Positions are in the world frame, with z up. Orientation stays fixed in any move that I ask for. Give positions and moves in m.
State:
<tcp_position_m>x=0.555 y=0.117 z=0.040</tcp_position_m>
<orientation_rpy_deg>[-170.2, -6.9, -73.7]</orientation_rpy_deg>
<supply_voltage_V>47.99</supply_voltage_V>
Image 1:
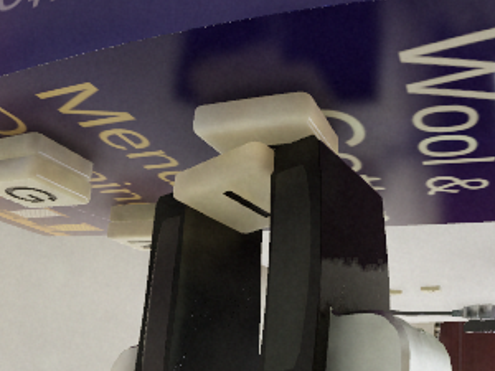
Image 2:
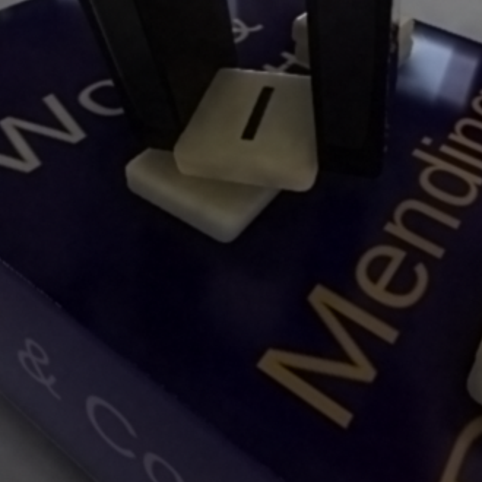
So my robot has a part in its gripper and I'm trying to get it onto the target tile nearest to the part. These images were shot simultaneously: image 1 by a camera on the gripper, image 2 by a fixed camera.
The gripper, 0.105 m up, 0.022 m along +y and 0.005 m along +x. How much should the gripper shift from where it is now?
x=0.005 y=0.022 z=0.105

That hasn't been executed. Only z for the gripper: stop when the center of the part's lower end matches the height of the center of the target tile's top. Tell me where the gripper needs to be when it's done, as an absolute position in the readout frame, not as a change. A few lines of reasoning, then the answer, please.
Now at x=0.555 y=0.117 z=0.040
Move by x=0.000 y=0.000 z=-0.004
x: 0.555 + 0.000 = 0.555
y: 0.117 + 0.000 = 0.117
z: 0.040 - 0.004 = 0.036
=> x=0.555 y=0.117 z=0.036
